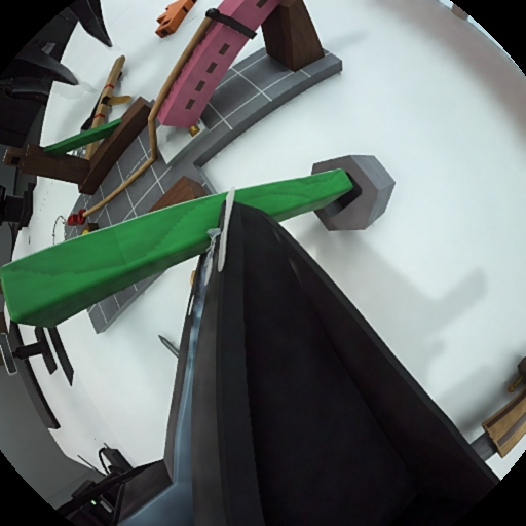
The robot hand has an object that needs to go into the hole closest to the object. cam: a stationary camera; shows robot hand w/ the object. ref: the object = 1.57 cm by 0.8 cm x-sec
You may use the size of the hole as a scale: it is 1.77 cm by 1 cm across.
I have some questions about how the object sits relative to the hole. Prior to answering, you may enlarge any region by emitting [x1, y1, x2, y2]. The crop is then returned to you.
[220, 100, 400, 280]
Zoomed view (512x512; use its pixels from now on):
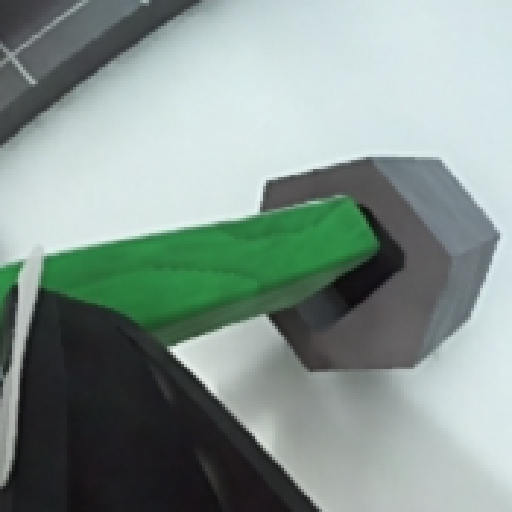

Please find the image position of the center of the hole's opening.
(338, 270)

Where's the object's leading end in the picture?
(320, 251)

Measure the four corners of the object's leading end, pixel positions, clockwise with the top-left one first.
(260, 255), (350, 190), (386, 248), (291, 308)

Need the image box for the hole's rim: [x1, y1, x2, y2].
[274, 198, 410, 338]

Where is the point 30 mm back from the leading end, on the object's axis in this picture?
(157, 294)

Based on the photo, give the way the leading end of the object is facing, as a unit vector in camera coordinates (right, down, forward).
[0.70, -0.37, 0.61]

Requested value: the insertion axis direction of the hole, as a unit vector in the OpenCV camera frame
[0.68, -0.39, 0.62]

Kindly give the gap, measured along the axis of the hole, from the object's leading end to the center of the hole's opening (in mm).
5 mm

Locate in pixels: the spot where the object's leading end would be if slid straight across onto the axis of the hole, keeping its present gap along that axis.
(321, 277)

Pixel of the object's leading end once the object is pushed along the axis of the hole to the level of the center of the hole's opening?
(337, 246)

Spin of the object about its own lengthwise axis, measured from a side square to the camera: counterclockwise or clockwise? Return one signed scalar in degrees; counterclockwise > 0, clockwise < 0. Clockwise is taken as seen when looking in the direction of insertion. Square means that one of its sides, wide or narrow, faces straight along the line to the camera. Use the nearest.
18

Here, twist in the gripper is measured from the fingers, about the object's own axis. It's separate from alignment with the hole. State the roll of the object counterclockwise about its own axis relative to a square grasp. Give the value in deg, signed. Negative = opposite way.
-8

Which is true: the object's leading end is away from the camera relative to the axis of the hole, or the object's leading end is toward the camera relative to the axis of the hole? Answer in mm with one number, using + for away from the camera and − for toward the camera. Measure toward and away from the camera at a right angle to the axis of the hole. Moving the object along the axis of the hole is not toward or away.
-1

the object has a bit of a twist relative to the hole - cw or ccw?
cw
